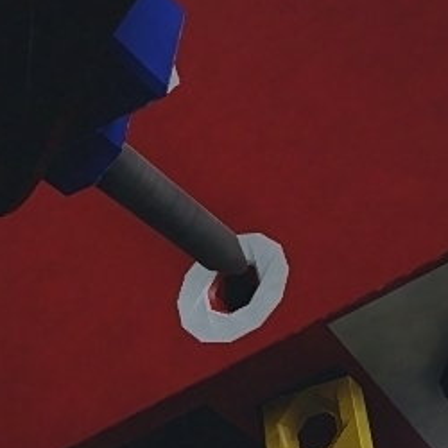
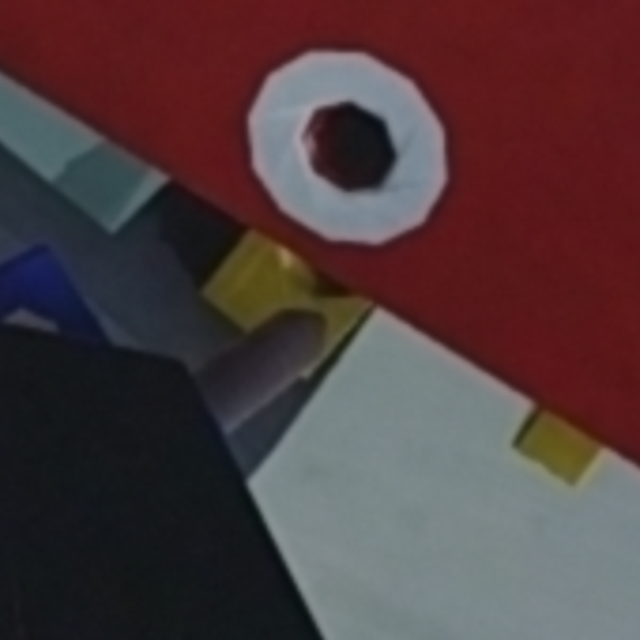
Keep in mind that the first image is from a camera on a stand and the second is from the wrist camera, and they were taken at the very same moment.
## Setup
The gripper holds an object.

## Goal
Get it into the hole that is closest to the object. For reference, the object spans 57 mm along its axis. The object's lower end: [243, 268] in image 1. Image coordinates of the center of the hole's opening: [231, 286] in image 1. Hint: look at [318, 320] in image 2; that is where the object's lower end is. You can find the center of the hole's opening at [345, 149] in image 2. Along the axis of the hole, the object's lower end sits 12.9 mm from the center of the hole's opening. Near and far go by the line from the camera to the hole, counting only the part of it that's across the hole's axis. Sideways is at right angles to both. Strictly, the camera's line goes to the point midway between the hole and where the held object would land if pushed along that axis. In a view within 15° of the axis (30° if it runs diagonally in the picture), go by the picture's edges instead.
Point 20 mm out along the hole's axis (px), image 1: [161, 215]
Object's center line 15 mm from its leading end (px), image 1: [168, 209]
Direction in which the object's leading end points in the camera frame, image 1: [0.60, 0.41, 0.68]
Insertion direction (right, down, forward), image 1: [0.47, 0.44, 0.77]
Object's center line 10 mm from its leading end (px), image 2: [267, 359]
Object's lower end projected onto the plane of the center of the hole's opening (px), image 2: [365, 259]
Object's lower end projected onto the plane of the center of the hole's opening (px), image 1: [283, 312]

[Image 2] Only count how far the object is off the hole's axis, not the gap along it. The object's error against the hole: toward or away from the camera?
Away

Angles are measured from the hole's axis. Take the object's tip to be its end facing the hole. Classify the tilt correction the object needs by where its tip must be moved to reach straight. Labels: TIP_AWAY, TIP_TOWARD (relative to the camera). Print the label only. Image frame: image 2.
TIP_TOWARD

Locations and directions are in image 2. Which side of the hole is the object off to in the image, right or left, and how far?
Right, 8 mm

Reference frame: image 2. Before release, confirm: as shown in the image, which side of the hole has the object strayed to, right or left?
Right

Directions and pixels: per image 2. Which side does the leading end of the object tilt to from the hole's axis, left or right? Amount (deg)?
9 degrees right

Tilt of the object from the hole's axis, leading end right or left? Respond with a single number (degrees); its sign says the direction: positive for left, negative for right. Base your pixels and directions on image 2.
-9

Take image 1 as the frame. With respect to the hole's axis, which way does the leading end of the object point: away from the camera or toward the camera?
Toward

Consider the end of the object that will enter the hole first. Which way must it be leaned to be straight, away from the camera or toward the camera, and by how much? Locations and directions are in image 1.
Away from the camera, 6°
